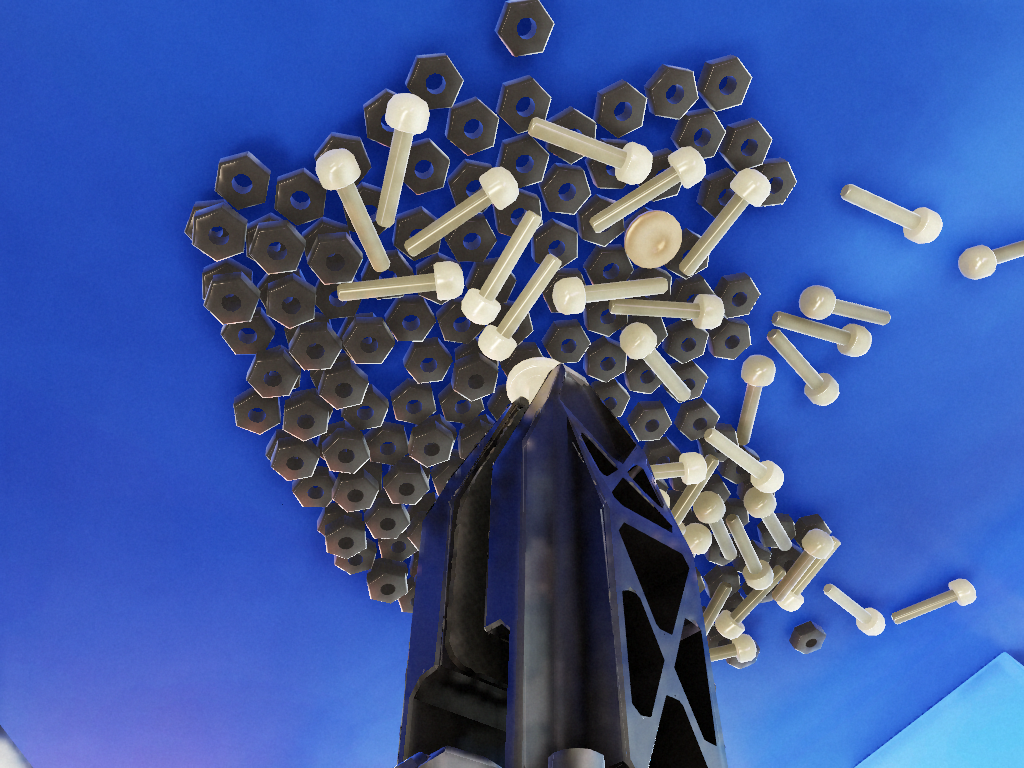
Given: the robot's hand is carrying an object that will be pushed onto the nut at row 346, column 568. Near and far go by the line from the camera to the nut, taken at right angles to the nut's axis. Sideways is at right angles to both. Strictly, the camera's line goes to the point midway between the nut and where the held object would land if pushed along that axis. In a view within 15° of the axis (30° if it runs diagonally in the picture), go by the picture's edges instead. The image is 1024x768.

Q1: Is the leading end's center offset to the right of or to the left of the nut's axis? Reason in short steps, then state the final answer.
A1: Leading end at (540, 383), nut at (568, 346)
Gap along the axis ≈ 7.2 mm
Pushed straight on, it lands at (531, 364)
Its miss has a component of 41.3 px to the left
Scale that way ≈ 5.59 px/mm
Offset = 41.3 / 5.59 = 7.4 mm
Answer: Left

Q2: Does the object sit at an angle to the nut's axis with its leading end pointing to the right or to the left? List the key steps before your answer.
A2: Leading end at (540, 383)
10 mm back along its center line: (539, 422)
If it were straight, that would be at (553, 413)
The difference has a component of 16.9 px to the left
At about 6.16 px/mm, that's 16.9 / 6.16 = 2.7 mm
Its rear end leans asin(2.7 / 10) = 16° that way, so its leading end points to the right
Answer: Right

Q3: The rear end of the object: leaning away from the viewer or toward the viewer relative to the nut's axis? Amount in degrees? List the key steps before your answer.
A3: Leading end at (540, 383)
10 mm back along its center line: (539, 422)
If it were straight, that would be at (553, 413)
The difference has a component of 3.2 px away from the viewer
At about 5.09 px/mm, that's 3.2 / 5.09 = 0.6 mm
Its rear end leans asin(0.6 / 10) = 3° that way, so its leading end points toward the viewer
Answer: Away, 3°

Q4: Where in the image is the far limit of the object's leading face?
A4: (553, 407)

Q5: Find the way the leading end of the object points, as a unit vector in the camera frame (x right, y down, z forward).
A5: [0.04, -0.64, 0.77]
